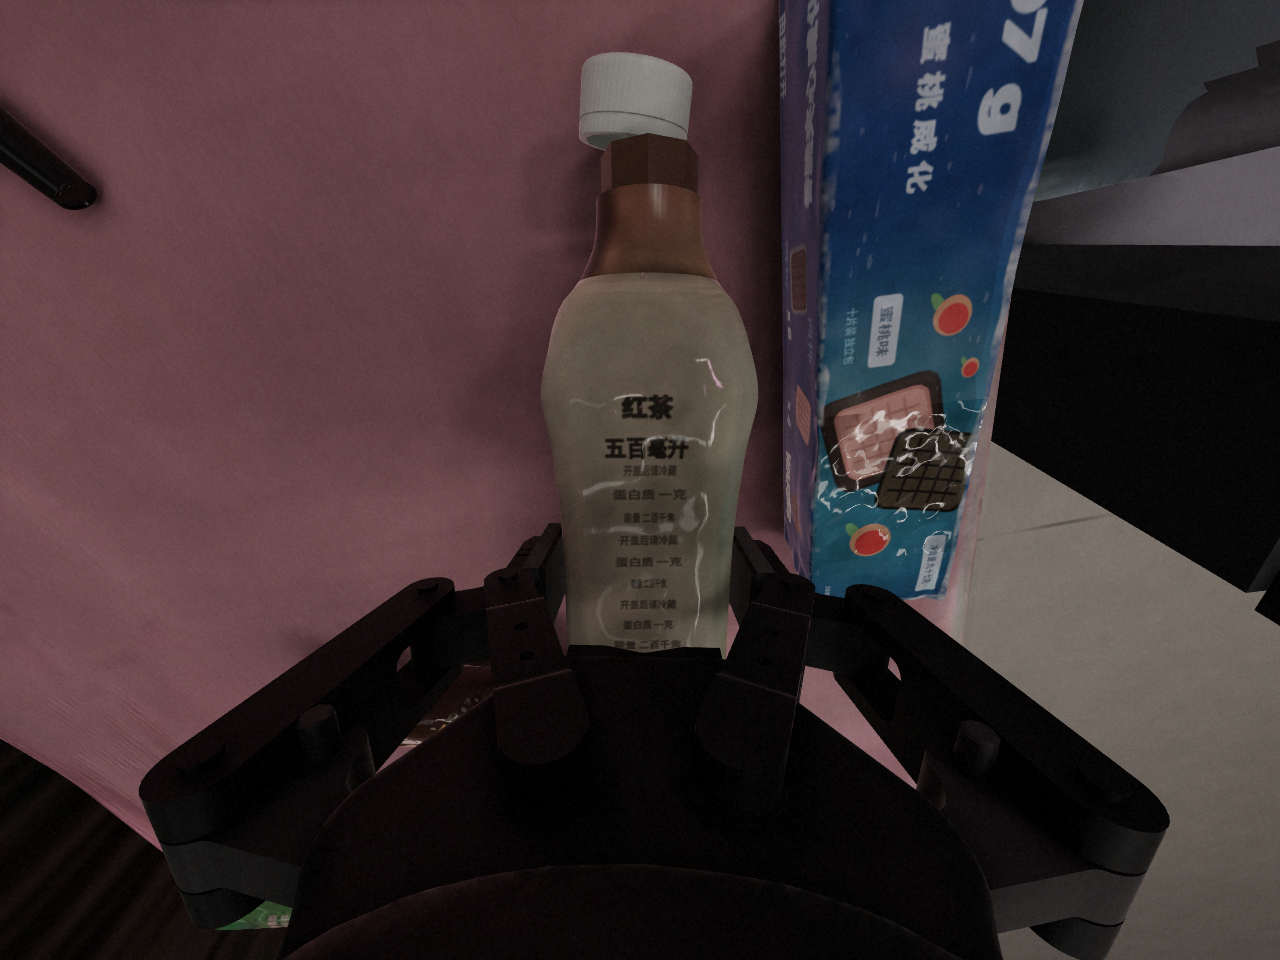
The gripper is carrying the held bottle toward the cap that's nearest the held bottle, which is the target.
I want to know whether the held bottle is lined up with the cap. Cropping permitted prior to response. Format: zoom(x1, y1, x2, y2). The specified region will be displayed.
zoom(430, 40, 860, 470)
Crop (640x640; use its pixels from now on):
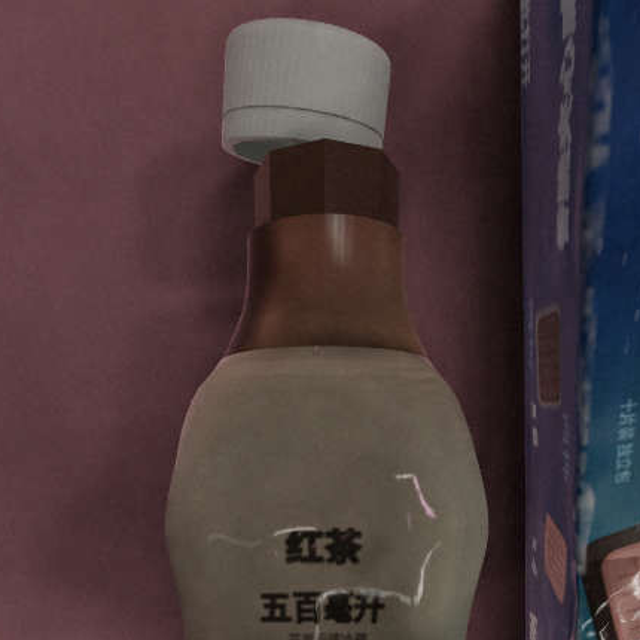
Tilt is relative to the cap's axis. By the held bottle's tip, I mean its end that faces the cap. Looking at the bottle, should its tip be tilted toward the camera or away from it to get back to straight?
toward
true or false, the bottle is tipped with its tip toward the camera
false
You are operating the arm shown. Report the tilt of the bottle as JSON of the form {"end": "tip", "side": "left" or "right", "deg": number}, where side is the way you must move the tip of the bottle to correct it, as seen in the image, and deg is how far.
{"end": "tip", "side": "right", "deg": 5}
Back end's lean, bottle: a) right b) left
a
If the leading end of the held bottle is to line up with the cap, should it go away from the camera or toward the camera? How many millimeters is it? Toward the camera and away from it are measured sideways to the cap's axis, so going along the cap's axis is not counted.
Away, 17 mm
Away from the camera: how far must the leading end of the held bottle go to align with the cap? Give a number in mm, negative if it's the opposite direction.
17
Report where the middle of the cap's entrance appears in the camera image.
(301, 158)
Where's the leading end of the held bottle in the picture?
(326, 174)
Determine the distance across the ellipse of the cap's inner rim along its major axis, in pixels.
139 px
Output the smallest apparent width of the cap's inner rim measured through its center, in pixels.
28 px
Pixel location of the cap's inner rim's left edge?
(231, 148)
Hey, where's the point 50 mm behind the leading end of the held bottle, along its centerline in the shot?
(323, 469)
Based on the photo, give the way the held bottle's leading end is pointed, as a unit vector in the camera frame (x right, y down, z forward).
[0.00, -0.96, -0.28]
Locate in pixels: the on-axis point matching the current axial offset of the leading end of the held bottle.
(299, 186)
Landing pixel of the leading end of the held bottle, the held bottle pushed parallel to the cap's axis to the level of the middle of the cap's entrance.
(329, 141)
